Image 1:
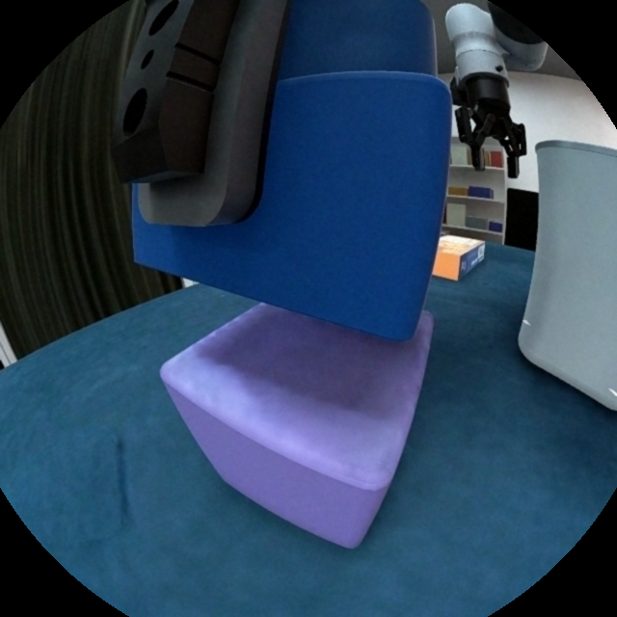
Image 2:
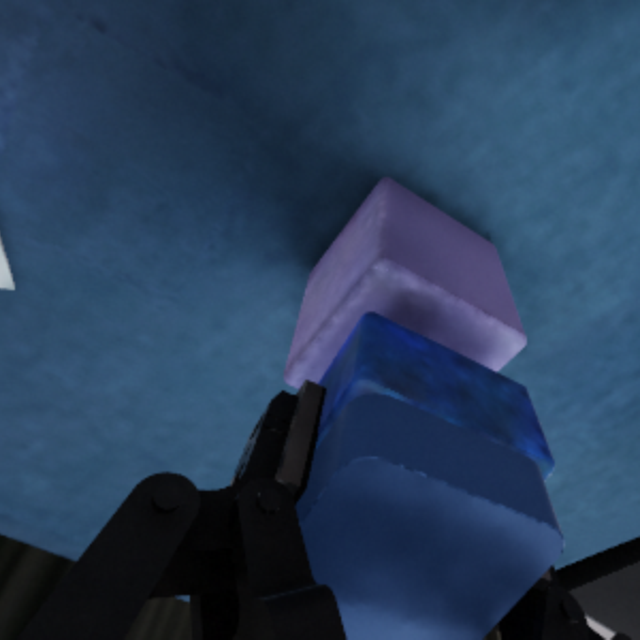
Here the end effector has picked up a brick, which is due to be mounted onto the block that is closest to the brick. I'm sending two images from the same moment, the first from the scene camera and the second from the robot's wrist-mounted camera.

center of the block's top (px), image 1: (307, 337)
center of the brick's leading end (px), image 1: (299, 257)
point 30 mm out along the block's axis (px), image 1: (298, 237)
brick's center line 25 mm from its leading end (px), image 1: (308, 165)
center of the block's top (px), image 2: (405, 365)
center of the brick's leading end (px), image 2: (402, 419)
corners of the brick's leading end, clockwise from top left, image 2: (366, 307), (531, 388), (432, 511), (274, 450)
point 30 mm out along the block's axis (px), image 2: (406, 433)
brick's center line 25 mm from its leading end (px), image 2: (403, 481)
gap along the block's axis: 24 mm
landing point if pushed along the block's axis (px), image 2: (402, 365)
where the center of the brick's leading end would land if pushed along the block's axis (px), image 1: (306, 335)
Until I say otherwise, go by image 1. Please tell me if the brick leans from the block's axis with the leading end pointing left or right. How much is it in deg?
left, 10 degrees
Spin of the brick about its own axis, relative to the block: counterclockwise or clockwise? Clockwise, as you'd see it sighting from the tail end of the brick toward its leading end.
counterclockwise
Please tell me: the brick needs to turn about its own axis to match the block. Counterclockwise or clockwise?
clockwise
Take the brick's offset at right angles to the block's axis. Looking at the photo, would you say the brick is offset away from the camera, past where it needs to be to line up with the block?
Yes
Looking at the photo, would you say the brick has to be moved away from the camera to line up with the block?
No
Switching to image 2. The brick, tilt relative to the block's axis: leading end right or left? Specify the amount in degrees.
0 degrees
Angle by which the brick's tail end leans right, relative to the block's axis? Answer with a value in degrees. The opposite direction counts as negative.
0
